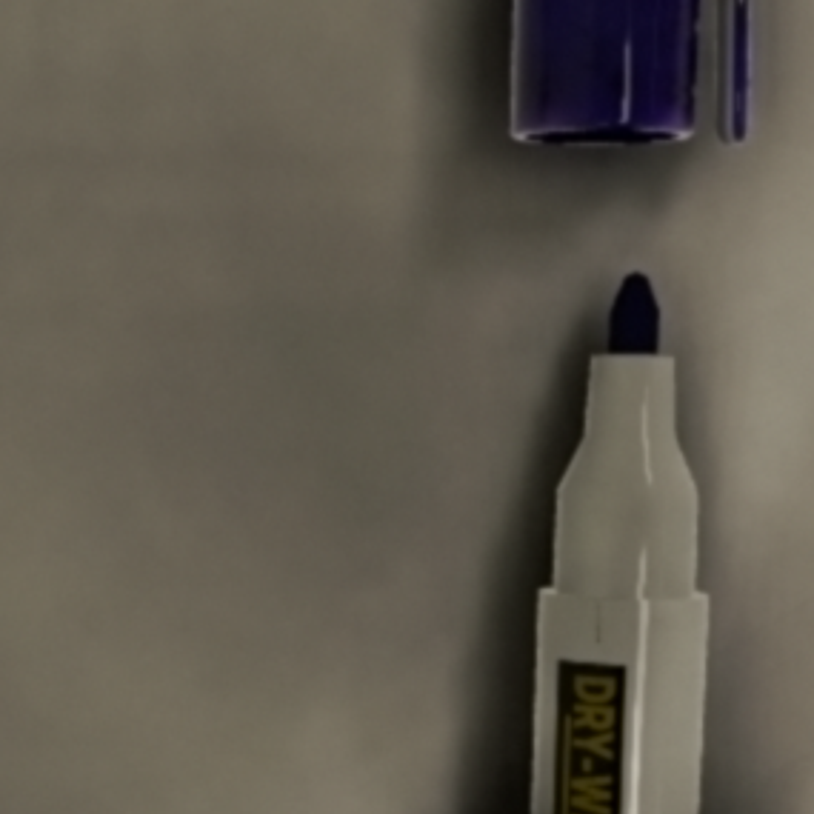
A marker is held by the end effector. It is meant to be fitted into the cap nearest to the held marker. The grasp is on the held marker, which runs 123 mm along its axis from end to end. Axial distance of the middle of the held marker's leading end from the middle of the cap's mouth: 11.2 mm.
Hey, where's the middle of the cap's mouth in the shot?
[601, 136]

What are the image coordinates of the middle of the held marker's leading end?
[636, 271]

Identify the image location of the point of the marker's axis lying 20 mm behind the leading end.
[627, 498]

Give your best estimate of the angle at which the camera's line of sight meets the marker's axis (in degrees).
84

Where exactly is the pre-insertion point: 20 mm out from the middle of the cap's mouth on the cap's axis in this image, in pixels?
[593, 372]

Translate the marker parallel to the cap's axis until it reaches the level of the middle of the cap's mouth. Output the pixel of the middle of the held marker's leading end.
[641, 139]

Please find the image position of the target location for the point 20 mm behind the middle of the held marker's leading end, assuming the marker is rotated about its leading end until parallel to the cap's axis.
[627, 497]

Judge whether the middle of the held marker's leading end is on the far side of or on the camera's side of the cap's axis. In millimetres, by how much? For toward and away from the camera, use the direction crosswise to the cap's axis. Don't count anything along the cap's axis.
Unclear from this view: somewhere between 4 mm to the camera's side and 7 mm to the far side. A closer look or another angle would help.

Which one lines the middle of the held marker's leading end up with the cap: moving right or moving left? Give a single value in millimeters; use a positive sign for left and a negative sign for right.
3

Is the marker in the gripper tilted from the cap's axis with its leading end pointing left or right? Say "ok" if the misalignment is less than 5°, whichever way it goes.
ok
